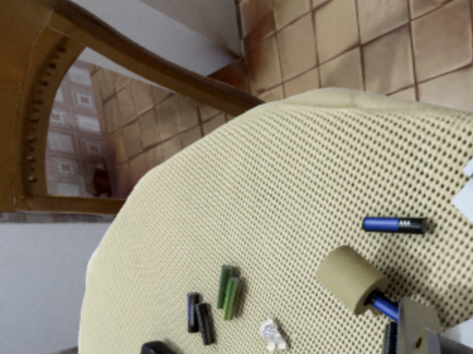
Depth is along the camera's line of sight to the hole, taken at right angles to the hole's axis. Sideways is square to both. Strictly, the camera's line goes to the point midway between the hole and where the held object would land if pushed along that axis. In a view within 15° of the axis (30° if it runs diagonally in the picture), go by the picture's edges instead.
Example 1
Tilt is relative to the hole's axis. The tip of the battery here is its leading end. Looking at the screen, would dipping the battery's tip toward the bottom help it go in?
No

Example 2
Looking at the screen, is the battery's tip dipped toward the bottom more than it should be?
Yes
